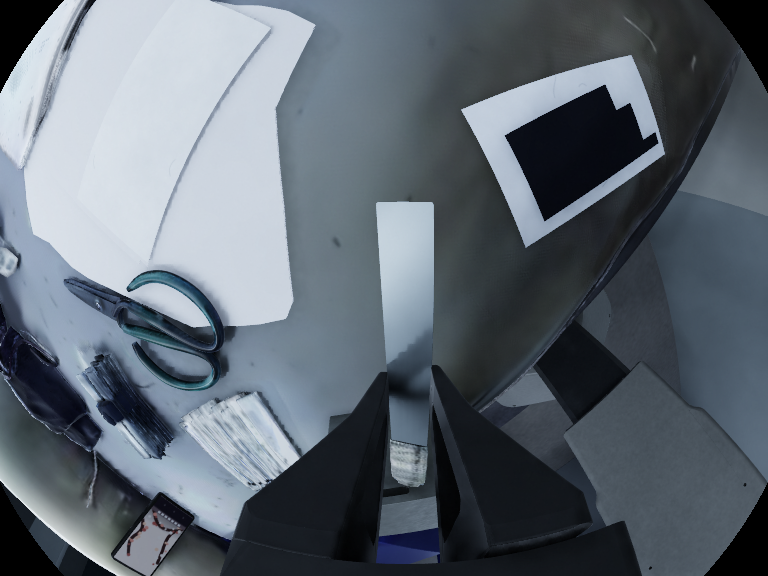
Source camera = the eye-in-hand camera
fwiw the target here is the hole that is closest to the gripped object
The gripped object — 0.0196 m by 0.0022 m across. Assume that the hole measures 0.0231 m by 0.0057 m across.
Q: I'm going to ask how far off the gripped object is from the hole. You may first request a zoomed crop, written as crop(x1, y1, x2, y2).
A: crop(340, 400, 480, 540)
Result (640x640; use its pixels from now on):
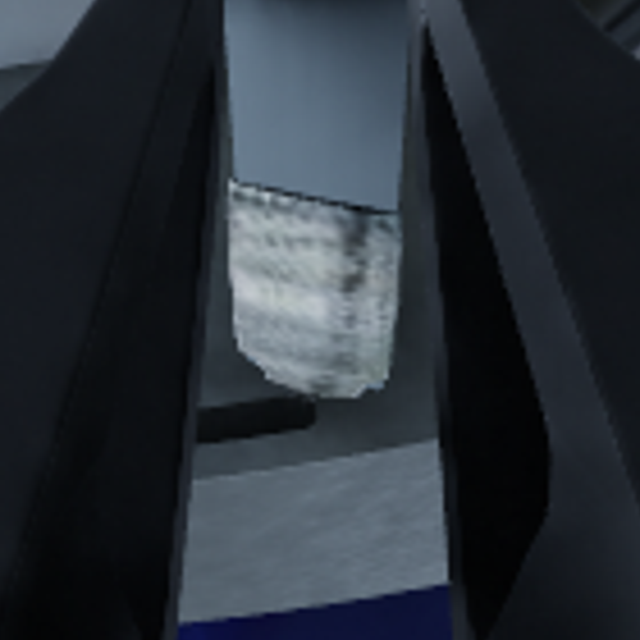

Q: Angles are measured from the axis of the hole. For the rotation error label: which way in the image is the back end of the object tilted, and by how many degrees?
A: Right, 9°

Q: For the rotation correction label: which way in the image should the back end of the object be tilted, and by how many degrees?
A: Left, 9°

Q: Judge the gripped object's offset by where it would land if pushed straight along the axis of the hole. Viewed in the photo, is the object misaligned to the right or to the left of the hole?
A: Right

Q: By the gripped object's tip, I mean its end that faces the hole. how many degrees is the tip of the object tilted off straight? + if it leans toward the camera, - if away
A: -3°

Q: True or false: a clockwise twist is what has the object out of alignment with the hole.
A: True

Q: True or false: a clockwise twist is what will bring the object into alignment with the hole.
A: False

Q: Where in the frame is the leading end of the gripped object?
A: [313, 387]

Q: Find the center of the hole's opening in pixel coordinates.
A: [227, 423]

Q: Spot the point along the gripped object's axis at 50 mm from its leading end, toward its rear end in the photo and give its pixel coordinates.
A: [314, 158]

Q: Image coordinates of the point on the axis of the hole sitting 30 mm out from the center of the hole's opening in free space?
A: [173, 309]

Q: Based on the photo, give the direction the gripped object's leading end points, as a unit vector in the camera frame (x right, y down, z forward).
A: [0.05, 0.91, 0.40]

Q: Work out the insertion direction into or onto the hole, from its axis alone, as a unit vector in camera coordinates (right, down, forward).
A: [0.21, 0.90, 0.39]

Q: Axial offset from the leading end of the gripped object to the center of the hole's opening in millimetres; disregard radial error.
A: 3.1 mm

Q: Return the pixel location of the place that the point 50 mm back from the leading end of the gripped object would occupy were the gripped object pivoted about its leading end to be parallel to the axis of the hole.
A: [234, 162]

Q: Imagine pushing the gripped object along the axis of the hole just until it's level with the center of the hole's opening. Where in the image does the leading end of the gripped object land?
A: [316, 397]
